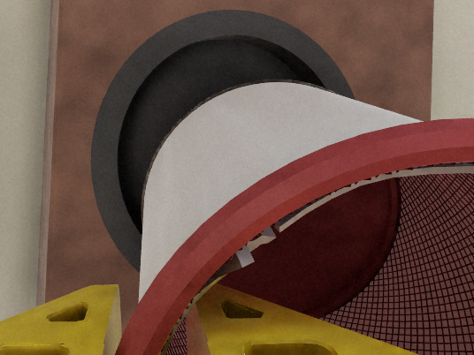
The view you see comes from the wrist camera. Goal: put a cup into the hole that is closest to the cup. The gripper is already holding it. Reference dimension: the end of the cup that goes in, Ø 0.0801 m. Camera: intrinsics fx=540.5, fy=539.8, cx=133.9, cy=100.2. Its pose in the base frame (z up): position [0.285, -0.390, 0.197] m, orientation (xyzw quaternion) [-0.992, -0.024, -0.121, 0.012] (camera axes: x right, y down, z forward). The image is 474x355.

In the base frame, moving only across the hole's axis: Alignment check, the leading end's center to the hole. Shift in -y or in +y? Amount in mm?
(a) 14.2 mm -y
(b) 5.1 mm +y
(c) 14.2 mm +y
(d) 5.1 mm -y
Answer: c

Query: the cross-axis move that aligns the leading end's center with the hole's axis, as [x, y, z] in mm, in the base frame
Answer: [-6.1, 14.2, 0.0]

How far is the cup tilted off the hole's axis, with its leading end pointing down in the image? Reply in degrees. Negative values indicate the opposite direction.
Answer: -14

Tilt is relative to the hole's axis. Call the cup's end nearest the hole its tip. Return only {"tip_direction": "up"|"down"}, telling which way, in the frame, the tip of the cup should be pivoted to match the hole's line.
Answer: {"tip_direction": "down"}

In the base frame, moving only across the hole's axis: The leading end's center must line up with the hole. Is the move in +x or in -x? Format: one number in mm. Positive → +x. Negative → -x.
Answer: -6.1

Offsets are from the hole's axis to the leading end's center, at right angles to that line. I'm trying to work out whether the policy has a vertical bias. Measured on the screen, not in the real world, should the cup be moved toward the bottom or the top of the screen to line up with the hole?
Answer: Top

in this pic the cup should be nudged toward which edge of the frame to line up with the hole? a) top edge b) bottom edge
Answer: a

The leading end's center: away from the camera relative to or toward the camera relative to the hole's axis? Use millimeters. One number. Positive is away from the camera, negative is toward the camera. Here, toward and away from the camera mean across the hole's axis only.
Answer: 9.3

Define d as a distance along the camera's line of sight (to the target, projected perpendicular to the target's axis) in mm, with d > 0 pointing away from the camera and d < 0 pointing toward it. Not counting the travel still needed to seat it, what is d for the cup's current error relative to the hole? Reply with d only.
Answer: 9.3

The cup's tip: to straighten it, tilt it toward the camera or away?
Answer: Toward, by 11°.

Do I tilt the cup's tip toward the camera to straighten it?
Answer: Yes.
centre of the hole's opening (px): [237, 157]
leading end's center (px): [270, 207]
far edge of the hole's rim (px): [341, 187]
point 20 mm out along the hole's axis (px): [266, 162]
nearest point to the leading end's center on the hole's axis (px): [254, 160]
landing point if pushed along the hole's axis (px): [252, 200]
